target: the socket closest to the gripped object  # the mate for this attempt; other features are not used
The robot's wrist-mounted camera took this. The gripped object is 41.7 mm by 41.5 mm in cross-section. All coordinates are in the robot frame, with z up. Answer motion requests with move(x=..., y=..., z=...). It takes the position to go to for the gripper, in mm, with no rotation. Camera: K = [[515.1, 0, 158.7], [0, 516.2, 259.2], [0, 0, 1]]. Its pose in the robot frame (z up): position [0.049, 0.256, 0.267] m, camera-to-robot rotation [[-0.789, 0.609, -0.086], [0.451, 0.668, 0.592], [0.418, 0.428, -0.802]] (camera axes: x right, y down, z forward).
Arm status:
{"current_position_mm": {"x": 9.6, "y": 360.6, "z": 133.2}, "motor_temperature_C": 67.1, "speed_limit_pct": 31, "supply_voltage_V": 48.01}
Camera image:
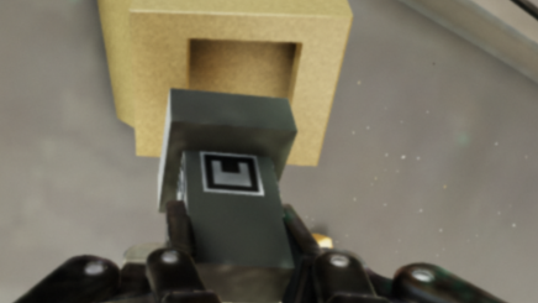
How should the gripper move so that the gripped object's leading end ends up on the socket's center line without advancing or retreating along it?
move(x=4.0, y=362.7, z=137.2)
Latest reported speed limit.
31%
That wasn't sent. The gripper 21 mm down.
move(x=9.6, y=360.6, z=112.2)
